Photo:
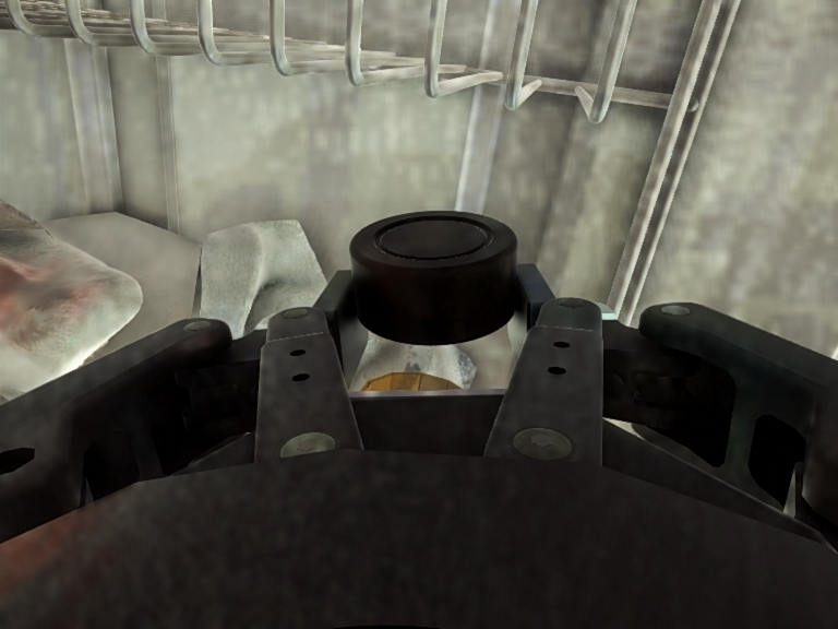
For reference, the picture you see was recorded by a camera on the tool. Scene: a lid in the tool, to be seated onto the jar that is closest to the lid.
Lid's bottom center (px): (435, 303)
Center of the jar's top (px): (419, 405)
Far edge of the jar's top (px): (424, 372)
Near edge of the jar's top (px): (412, 446)
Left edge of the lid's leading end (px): (356, 302)
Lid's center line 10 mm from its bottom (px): (434, 269)
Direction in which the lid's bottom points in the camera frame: [0.04, 0.88, 0.48]
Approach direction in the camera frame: [-0.14, 0.89, 0.43]
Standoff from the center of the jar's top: 34 mm
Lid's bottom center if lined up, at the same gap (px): (436, 303)
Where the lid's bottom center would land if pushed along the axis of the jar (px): (418, 405)
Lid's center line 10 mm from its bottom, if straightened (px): (441, 269)
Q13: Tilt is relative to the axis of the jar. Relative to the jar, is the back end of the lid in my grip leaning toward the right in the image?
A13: No
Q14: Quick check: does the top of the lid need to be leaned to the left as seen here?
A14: No.
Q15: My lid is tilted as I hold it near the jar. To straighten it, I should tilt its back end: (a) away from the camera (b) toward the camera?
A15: a
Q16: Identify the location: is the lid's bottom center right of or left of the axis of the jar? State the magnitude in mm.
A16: 0 mm
